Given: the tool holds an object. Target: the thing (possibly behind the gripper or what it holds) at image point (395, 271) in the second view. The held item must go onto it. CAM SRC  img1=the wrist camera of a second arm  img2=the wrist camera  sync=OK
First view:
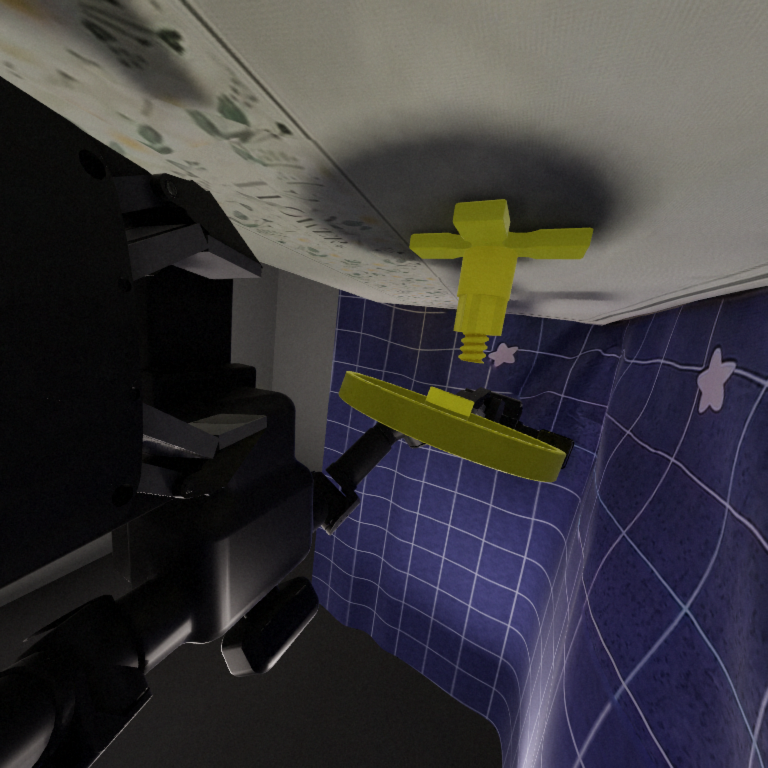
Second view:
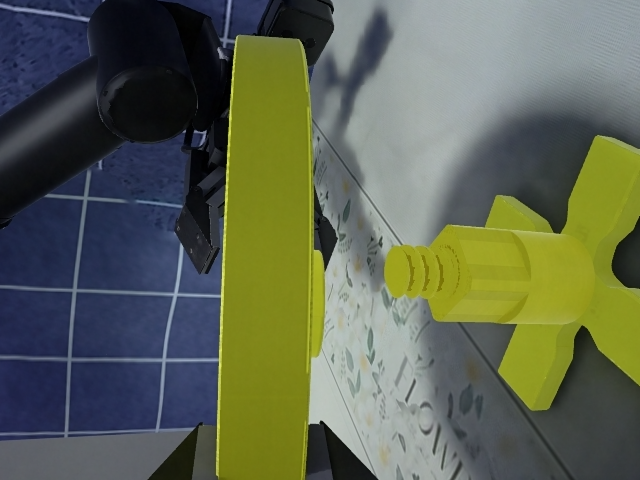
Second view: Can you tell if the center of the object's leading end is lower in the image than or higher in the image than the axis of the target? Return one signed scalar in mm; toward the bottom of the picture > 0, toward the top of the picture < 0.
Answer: 13.8

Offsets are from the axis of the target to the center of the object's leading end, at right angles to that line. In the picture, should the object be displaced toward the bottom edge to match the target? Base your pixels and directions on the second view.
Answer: No

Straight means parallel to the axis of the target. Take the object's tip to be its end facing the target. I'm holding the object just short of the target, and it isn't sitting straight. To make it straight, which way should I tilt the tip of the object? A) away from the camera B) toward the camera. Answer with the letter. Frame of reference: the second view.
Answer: A

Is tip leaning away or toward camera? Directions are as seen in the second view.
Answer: toward

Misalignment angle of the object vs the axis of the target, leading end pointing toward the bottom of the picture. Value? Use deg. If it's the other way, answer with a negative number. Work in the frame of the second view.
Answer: -1
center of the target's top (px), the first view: [472, 361]
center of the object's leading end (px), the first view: [452, 393]
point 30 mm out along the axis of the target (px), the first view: [465, 395]
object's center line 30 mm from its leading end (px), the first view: [440, 424]
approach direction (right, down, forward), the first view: [0.12, -0.98, -0.18]
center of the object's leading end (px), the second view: [318, 303]
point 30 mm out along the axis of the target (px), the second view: [326, 268]
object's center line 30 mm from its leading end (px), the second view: [240, 301]
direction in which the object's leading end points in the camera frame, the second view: [0.99, 0.03, 0.12]
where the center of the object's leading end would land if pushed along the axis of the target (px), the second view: [391, 305]
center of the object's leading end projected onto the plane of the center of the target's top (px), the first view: [458, 358]

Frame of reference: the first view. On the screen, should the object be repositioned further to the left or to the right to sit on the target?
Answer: It should be repositioned further to the right.

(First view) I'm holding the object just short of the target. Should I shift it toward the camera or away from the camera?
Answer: I should shift it toward the camera.

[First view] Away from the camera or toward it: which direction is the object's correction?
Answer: Toward the camera.
